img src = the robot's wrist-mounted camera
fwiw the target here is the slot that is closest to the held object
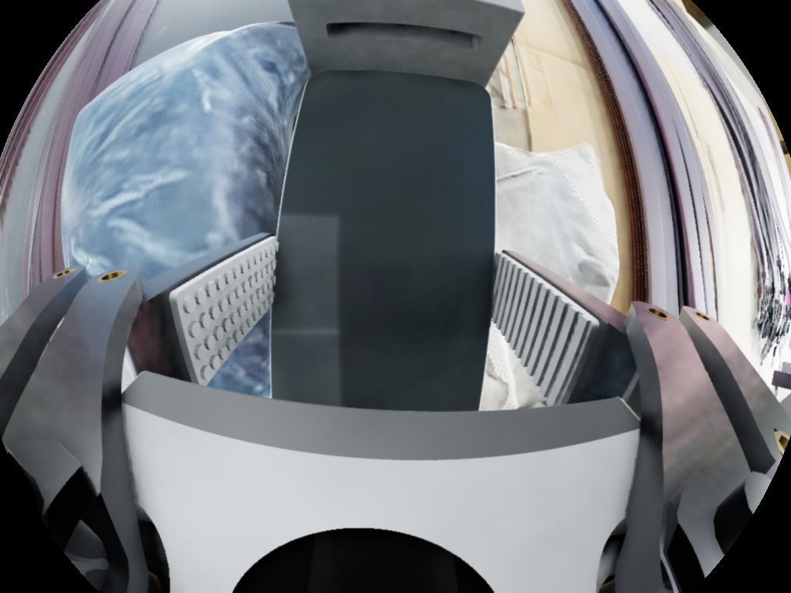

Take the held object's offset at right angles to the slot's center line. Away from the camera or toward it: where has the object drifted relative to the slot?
Toward it

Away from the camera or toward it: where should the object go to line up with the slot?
Away from it

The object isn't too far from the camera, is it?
No, it isn't.
